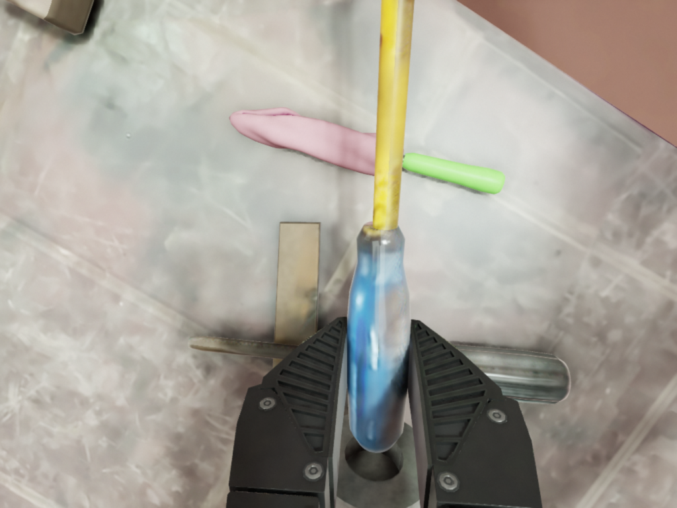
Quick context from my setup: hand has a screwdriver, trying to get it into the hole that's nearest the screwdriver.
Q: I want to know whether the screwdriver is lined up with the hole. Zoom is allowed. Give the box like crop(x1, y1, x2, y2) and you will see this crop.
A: crop(230, 248, 490, 508)
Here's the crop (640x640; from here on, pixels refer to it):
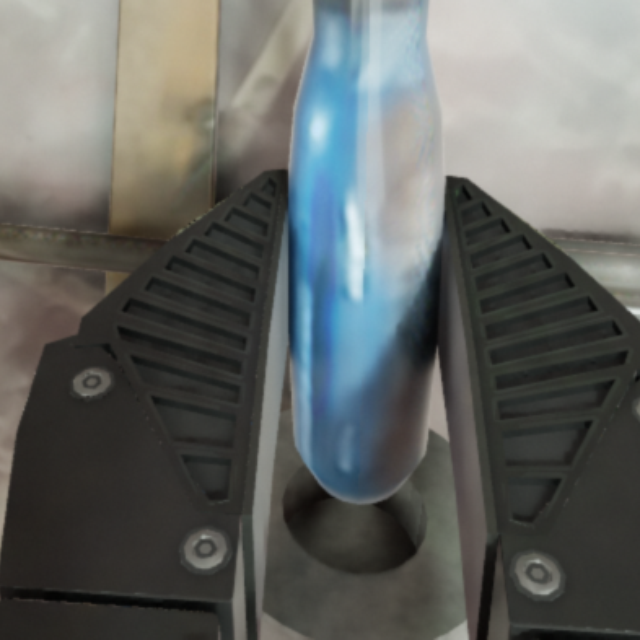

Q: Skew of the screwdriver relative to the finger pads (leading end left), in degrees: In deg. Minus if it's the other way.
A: +1

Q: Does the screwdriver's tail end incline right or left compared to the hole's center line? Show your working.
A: Leading end at [358, 473]
50 mm back along its center line: [367, 231]
If it were straight, that would be at [389, 233]
The difference has a component of 21.7 px left
At about 6.41 px/mm, that's 21.7 / 6.41 = 3.4 mm
Its tail end leans asin(3.4 / 50) = 4° that way, so its leading end points right
Final answer: left

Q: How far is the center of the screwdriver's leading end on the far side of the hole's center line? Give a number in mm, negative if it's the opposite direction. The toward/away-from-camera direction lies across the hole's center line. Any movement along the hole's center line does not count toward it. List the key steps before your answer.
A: Leading end at [358, 473], hole at [354, 509]
Gap along the axis ≈ 5.1 mm
Pushed straight in, it lands at [355, 494]
Its miss has a component of 14.6 px farther from the camera
Scale that way ≈ 4.61 px/mm
Offset = 14.6 / 4.61 = 3.2 mm
Final answer: +3.2

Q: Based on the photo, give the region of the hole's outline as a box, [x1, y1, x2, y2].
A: [282, 452, 427, 574]

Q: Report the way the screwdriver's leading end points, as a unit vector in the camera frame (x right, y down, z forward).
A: [0.01, 0.93, 0.36]

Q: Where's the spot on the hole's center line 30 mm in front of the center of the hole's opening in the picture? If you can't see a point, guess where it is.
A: [371, 373]
